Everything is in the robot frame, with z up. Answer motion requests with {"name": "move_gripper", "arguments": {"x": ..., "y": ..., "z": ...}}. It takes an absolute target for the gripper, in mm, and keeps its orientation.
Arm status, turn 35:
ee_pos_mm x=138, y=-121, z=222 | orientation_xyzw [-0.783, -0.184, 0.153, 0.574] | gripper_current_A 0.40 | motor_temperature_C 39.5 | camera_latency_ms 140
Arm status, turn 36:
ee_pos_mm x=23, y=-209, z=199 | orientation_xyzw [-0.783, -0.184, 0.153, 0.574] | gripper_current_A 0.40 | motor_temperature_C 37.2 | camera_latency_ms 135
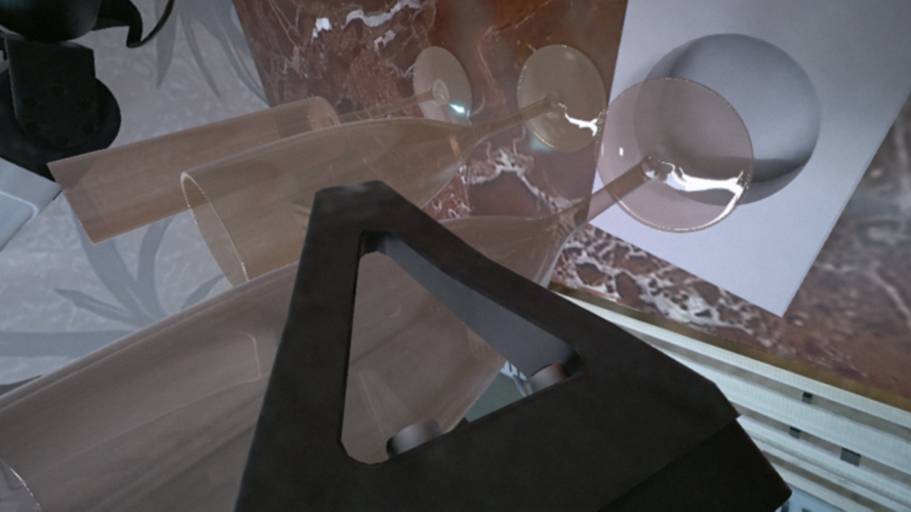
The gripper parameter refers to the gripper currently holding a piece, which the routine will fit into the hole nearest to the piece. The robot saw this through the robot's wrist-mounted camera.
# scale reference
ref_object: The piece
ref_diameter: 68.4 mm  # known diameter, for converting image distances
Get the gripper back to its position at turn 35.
{"name": "move_gripper", "arguments": {"x": 138, "y": -121, "z": 222}}
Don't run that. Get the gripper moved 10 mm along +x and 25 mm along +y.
{"name": "move_gripper", "arguments": {"x": 33, "y": -184, "z": 199}}
